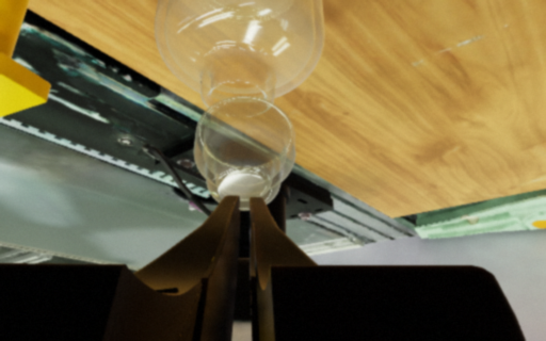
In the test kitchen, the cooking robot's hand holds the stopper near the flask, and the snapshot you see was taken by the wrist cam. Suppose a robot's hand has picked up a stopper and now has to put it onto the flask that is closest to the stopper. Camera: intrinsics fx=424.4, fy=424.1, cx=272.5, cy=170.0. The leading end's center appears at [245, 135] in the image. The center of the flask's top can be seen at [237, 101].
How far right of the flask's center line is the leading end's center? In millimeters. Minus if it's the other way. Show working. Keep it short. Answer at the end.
Leading end at [245, 135], flask at [237, 101]
Gap along the axis ≈ 17.1 mm
Pushed straight on, it lands at [247, 99]
Its miss has a component of 9.4 px right
Scale that way ≈ 2.42 px/mm
Offset = 9.4 / 2.42 = 3.9 mm
Answer: 3.9
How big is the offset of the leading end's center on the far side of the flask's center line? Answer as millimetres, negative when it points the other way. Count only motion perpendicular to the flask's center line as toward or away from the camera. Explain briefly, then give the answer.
Leading end at [245, 135], flask at [237, 101]
Gap along the axis ≈ 17.1 mm
Pushed straight on, it lands at [247, 99]
Its miss has a component of 2.4 px toward the camera
Scale that way ≈ 1.34 px/mm
Offset = 2.4 / 1.34 = 1.8 mm
Answer: -1.8
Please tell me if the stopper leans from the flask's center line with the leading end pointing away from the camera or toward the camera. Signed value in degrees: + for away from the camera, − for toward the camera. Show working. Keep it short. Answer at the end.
If it were straight, the stopper would be seen about 61° from end-on
It's seen about 39° from end-on
Its back end leans 61 - 39 = 22° toward the camera, so its leading end points away from the camera
Answer: 22
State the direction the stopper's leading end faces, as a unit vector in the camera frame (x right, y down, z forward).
[-0.02, -0.69, 0.72]
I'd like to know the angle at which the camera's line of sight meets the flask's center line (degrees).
57 degrees
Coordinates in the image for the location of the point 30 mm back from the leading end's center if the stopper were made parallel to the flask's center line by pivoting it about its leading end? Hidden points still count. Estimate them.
[243, 207]
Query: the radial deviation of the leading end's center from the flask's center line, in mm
4.3 mm
